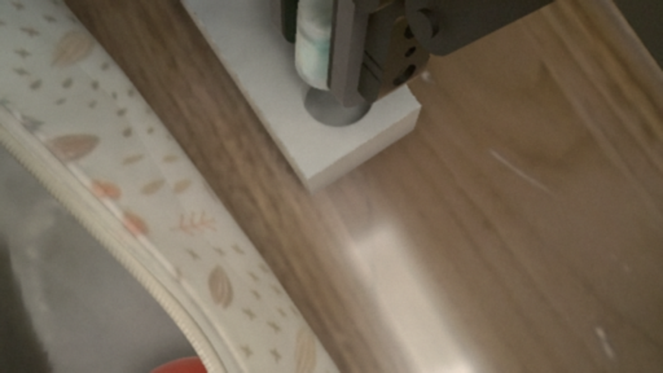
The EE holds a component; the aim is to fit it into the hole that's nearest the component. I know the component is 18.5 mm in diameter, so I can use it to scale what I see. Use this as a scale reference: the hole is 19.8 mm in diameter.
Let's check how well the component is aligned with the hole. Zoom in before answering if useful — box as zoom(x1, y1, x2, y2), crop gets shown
zoom(240, 0, 420, 180)
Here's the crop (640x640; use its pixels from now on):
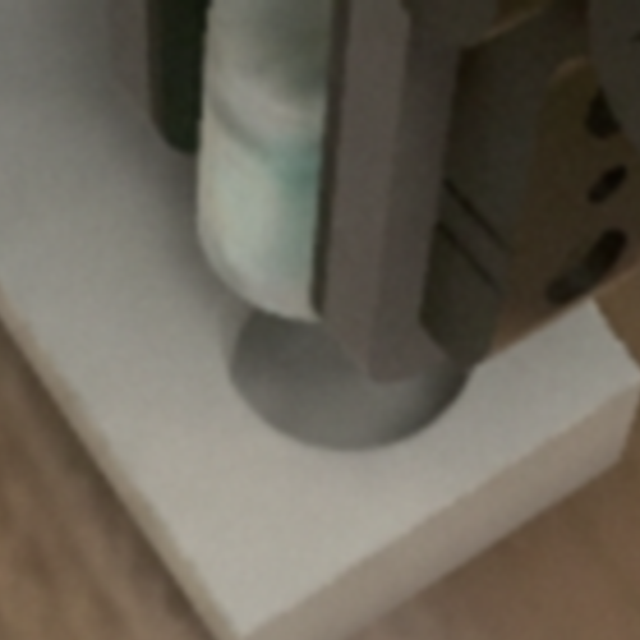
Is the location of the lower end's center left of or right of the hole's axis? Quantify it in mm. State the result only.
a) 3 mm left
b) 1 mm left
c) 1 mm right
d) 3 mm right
b
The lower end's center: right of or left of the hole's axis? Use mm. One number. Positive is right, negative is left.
-1
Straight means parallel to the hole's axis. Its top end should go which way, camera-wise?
Toward the camera.
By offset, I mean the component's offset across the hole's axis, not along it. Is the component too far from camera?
Yes
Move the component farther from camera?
No
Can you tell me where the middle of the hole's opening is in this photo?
(349, 325)
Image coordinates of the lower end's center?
(326, 217)
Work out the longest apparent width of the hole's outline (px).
263
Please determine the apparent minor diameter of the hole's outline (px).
247
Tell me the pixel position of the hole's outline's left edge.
(218, 332)
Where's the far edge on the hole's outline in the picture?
(343, 202)
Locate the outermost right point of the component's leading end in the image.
(454, 215)
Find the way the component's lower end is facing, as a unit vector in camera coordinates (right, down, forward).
[-0.02, 0.47, 0.88]
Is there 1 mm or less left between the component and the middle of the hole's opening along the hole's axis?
no
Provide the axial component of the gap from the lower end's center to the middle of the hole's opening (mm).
9
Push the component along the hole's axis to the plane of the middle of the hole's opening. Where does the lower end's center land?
(328, 264)
